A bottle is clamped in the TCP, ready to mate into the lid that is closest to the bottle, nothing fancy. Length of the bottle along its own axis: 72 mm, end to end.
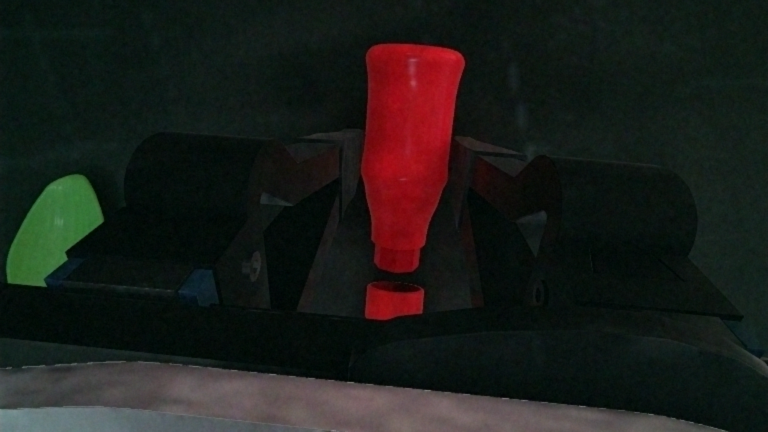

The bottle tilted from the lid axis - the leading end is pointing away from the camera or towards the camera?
away
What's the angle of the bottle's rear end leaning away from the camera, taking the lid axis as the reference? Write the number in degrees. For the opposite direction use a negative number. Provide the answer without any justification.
-15.3
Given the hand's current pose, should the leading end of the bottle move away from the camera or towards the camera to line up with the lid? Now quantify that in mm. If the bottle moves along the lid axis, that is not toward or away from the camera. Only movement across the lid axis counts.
0 mm
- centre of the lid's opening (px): [395, 286]
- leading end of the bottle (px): [396, 263]
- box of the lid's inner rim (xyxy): [371, 282, 419, 292]
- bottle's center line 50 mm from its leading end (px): [409, 120]
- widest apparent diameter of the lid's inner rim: 48 px
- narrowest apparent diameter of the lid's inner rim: 9 px
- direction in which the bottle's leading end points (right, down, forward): [-0.08, 0.95, 0.29]
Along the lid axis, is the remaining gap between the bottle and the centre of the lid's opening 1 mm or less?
no
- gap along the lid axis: 8 mm
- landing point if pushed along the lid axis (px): [394, 286]
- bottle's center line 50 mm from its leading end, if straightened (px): [407, 123]
